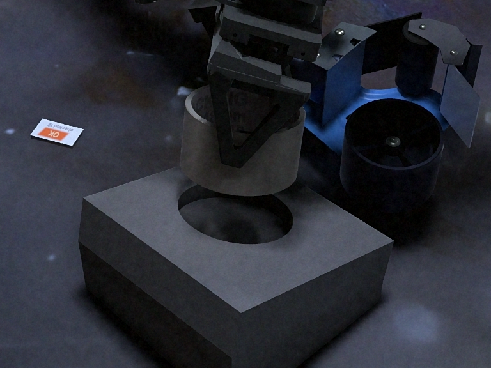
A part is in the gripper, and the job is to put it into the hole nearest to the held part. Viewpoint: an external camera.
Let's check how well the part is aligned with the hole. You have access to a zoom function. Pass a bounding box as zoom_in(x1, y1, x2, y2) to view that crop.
zoom_in(90, 80, 330, 320)
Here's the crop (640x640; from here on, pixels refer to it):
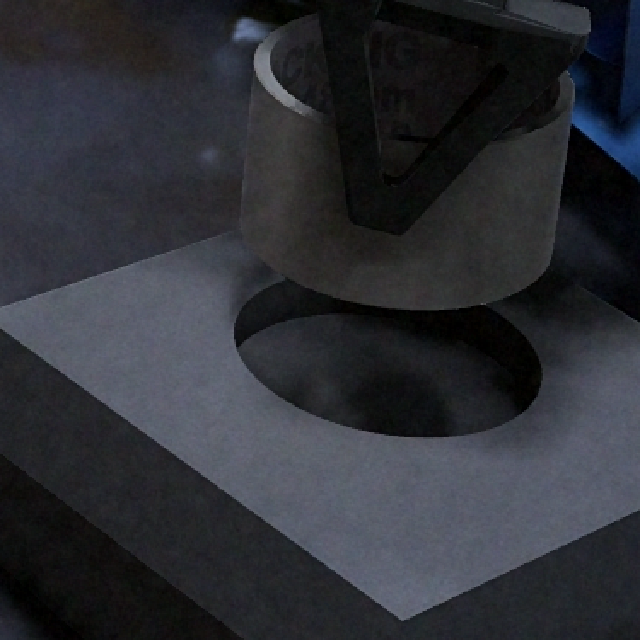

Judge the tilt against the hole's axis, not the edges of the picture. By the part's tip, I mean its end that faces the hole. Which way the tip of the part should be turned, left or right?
It should be turned to the left.

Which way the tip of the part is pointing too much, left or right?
It points too much to the right.

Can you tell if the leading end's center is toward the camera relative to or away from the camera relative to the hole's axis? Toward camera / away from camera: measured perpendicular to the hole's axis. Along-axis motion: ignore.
away
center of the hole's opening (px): (388, 351)
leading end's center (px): (396, 233)
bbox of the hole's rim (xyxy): [234, 270, 542, 438]
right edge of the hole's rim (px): (542, 380)
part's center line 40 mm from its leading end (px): (412, 100)
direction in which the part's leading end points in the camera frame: [-0.11, 0.87, 0.48]
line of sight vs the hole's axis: 59°
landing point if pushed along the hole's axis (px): (376, 340)
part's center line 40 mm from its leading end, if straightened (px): (421, 102)
